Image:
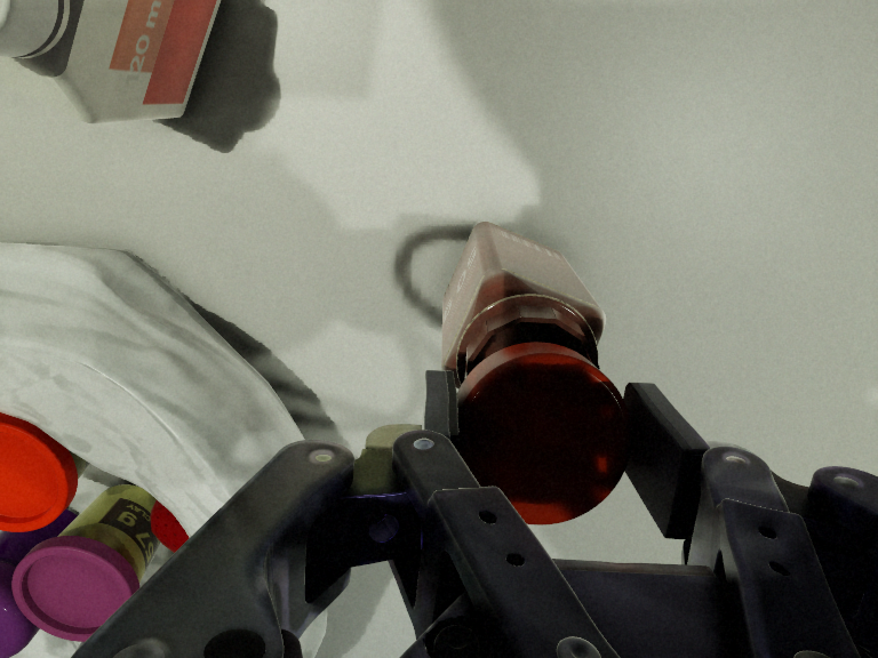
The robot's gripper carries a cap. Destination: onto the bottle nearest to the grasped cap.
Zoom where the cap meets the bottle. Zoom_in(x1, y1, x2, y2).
zoom_in(400, 250, 750, 600)
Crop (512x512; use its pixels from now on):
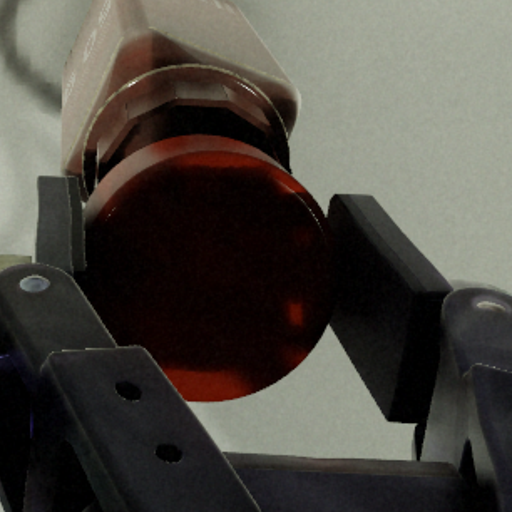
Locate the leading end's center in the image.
(195, 255)
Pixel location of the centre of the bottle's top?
(193, 190)
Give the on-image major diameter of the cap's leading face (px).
246 px
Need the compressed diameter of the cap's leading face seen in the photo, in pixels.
235 px
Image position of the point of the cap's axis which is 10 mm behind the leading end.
(205, 272)
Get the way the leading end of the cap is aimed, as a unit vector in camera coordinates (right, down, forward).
[-0.02, -0.14, 0.99]
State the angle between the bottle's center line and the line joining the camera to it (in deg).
26°
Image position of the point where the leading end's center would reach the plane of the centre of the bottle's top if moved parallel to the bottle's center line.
(185, 217)
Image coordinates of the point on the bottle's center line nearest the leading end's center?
(203, 226)
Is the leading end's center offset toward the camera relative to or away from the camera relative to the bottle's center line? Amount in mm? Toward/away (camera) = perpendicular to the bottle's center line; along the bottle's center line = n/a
Away, 5.2 mm
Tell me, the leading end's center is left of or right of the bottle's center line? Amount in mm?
Left, 2.7 mm
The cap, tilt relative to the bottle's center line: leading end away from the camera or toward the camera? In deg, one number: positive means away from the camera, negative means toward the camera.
11
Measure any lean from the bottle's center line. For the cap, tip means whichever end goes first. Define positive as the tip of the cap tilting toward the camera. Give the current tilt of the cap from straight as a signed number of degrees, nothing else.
-11
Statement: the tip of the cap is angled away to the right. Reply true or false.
false
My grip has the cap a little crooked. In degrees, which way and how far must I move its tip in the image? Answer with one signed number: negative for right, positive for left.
-5°
